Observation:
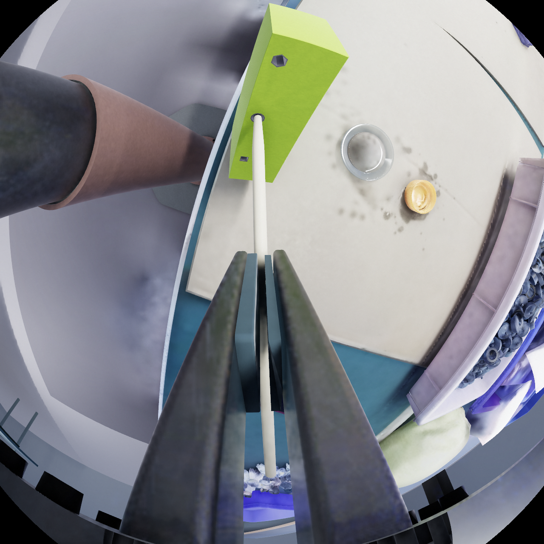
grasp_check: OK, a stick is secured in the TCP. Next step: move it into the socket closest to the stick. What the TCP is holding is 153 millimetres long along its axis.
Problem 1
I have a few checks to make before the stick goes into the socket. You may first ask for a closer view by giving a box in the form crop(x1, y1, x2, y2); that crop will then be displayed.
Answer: crop(230, 50, 330, 150)
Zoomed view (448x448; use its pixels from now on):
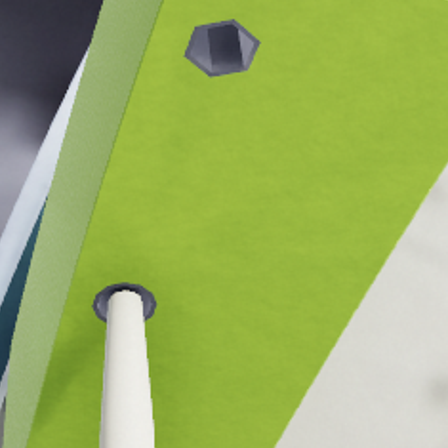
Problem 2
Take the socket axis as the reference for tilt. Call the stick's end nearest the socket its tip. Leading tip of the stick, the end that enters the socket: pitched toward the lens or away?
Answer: Toward the lens
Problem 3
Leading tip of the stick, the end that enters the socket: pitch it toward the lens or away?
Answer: Away
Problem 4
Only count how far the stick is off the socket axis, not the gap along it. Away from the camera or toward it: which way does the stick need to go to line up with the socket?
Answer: away
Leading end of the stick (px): (125, 298)
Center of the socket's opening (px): (124, 305)
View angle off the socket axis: 42 deg
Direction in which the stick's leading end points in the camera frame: [-0.04, -0.99, 0.11]
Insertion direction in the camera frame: [-0.03, -0.98, 0.20]
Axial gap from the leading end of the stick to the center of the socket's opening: 0.0035 m
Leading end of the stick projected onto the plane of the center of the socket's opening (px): (125, 277)
